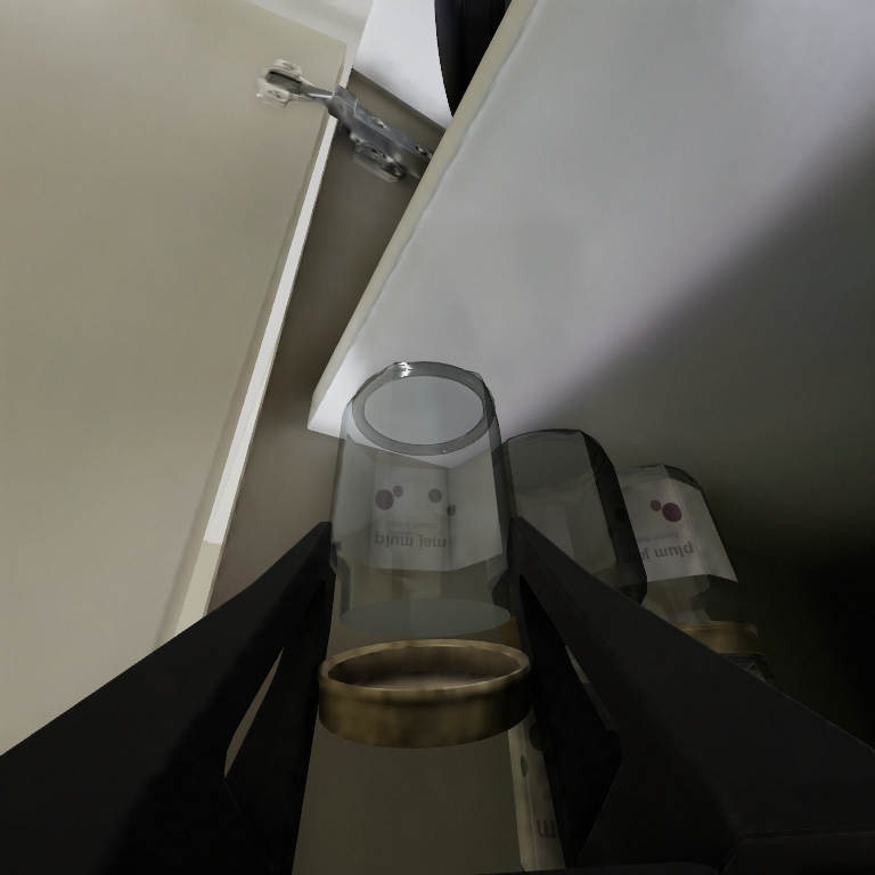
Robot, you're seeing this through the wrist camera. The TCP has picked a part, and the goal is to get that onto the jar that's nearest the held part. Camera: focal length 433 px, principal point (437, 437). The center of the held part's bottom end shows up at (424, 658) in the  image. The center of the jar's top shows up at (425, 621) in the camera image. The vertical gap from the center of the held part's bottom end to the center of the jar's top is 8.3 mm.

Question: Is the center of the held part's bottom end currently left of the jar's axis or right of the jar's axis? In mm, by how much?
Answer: Left, 0.3 mm

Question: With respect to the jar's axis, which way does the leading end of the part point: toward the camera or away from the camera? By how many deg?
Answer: Toward, 20°

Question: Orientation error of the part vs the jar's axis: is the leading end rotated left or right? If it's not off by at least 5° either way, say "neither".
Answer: neither

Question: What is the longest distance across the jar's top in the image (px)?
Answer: 172 px

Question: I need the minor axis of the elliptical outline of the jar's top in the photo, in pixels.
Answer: 39 px

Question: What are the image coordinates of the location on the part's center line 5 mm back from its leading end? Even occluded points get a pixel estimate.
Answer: (425, 682)

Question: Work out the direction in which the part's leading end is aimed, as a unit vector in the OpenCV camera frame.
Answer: [-0.03, -0.97, 0.26]

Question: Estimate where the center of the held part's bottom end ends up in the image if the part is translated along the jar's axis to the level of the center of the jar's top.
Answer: (424, 620)

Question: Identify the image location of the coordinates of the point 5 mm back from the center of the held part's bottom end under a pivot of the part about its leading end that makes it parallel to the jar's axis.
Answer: (424, 683)

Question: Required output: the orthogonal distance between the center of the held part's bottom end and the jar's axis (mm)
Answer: 0.6 mm
